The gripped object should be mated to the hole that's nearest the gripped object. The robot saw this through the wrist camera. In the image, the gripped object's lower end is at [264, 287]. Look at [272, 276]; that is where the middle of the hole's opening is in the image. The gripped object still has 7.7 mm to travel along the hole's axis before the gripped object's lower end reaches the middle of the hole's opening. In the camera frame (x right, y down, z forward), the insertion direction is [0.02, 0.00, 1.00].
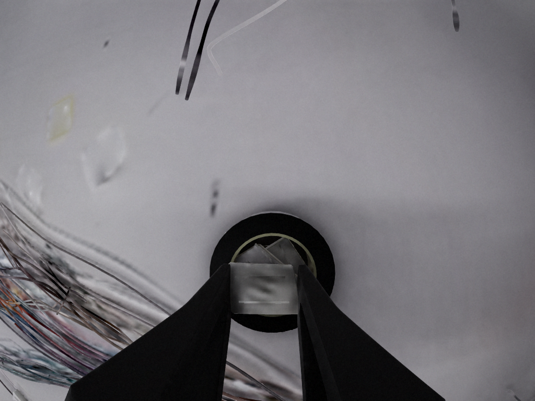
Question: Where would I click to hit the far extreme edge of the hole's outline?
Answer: [270, 314]

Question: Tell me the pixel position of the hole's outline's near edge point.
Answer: [274, 235]

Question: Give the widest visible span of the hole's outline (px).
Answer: 83 px

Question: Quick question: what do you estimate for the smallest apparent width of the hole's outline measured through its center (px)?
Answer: 78 px

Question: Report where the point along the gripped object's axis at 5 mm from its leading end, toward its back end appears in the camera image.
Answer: [264, 288]

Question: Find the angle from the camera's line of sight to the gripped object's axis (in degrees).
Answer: 5°

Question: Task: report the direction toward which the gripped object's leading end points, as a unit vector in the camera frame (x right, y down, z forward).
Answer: [0.03, 0.23, 0.97]

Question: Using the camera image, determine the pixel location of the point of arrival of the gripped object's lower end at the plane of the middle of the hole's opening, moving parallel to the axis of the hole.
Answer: [265, 281]

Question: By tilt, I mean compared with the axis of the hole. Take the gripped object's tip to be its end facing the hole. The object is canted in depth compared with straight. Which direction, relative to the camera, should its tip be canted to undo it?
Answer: Toward the camera

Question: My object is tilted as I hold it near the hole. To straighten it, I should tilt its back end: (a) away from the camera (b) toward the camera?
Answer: a

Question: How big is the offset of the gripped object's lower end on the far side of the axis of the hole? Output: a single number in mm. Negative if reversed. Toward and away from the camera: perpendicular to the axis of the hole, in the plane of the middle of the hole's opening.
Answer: 3

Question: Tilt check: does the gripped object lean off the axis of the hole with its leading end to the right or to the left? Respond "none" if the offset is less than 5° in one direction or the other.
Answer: none

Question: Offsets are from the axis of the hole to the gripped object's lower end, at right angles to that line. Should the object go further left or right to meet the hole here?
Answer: right

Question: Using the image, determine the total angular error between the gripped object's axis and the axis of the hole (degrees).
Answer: 13°
